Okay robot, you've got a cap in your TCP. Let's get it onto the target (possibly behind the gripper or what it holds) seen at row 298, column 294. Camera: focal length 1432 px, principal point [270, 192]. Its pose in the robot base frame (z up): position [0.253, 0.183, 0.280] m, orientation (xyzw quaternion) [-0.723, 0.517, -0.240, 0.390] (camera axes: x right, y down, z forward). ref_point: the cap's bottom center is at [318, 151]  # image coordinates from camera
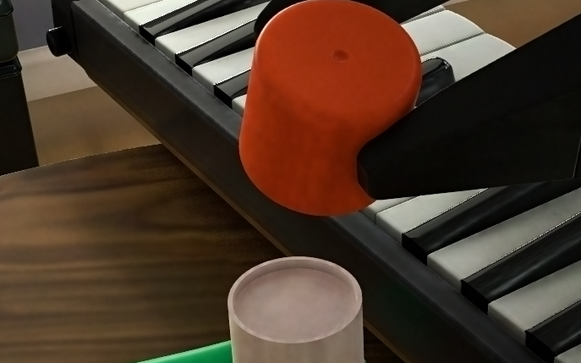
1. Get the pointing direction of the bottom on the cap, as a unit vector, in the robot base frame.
[0.23, 0.26, -0.94]
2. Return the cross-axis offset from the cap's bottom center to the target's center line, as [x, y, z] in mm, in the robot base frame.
[-6.1, 3.2, 0.0]
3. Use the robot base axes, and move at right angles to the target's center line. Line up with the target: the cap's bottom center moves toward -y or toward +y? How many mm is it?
3 mm +y
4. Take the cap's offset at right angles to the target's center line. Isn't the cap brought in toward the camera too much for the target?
No
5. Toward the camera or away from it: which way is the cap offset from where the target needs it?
Away
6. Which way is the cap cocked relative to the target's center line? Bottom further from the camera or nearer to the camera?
Further
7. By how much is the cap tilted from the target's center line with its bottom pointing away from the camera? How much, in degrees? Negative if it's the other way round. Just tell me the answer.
18
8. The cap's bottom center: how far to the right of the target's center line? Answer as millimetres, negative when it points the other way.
5
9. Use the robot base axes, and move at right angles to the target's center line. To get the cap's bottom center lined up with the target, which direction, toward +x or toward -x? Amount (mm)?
6 mm -x
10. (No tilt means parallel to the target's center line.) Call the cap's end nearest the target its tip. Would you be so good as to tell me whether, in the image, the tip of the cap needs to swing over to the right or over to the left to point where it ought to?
It needs to swing 9° over to the right.
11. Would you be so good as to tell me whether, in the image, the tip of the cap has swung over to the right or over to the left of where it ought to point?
It has swung 9° over to the left.
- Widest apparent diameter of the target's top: 135 px
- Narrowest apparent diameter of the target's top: 87 px
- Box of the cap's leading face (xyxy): [239, 90, 397, 217]
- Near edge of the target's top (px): [296, 343]
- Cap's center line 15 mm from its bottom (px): [331, 91]
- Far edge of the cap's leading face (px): [318, 90]
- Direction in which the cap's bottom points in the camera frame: [-0.11, 0.59, 0.80]
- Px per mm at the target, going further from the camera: 3.8
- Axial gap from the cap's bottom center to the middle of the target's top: 27 mm
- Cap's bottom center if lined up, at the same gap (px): [286, 169]
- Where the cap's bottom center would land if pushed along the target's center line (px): [324, 279]
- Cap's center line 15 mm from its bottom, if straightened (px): [314, 71]
